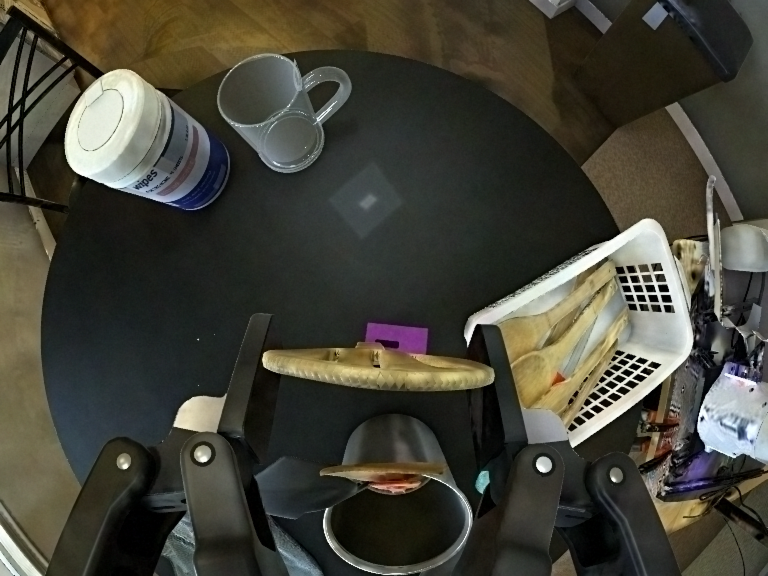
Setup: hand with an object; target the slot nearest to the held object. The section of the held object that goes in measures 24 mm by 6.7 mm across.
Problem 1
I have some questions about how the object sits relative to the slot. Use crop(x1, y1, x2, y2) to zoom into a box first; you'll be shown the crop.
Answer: crop(320, 270, 420, 370)
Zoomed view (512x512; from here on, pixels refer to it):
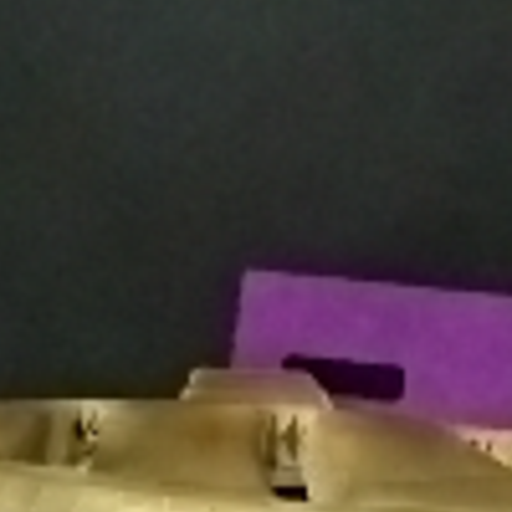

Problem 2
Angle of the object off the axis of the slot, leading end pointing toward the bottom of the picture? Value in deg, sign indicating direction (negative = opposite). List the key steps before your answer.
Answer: Leading end at [251, 384]
50 mm back along its center line: [257, 389]
If it were straight, that would be at [231, 311]
The difference has a component of 74.7 px toward the bottom of the picture
At about 5.55 px/mm, that's 74.7 / 5.55 = 13.5 mm
Its rear end leans asin(13.5 / 50) = 16° that way, so its leading end points toward the top of the picture
Final answer: -16

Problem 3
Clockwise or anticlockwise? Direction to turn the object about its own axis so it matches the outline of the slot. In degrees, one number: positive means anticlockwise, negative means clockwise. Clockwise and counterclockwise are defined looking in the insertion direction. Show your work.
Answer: Across its leading end, its midline runs from [251, 400] to [251, 369]
Matched to the slot, that would run from [249, 400] to [253, 369]
So it's rolled about 5° anticlockwise
Final answer: -5

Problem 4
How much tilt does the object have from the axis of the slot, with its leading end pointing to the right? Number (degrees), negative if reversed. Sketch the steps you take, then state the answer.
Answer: Leading end at [251, 384]
50 mm back along its center line: [257, 389]
If it were straight, that would be at [231, 311]
The difference has a component of 25.6 px to the right
At about 5.77 px/mm, that's 25.6 / 5.77 = 4.4 mm
Its rear end leans asin(4.4 / 50) = 5° that way, so its leading end points to the left
Final answer: -5

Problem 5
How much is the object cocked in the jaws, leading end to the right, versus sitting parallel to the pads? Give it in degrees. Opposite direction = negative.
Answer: 0

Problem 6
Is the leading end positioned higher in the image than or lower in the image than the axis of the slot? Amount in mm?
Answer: 2.5 mm lower

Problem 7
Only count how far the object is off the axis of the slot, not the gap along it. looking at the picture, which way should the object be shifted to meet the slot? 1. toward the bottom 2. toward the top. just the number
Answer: 2

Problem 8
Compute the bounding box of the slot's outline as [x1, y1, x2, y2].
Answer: [277, 353, 406, 404]

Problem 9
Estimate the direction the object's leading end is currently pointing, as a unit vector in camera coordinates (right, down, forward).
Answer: [-0.06, 0.14, 0.99]

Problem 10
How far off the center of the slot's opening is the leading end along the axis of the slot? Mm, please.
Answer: Unclear when looking along the axis: about 0 to 25 mm. A side view would help.

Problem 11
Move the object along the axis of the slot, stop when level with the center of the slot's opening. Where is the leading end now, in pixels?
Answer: [253, 391]
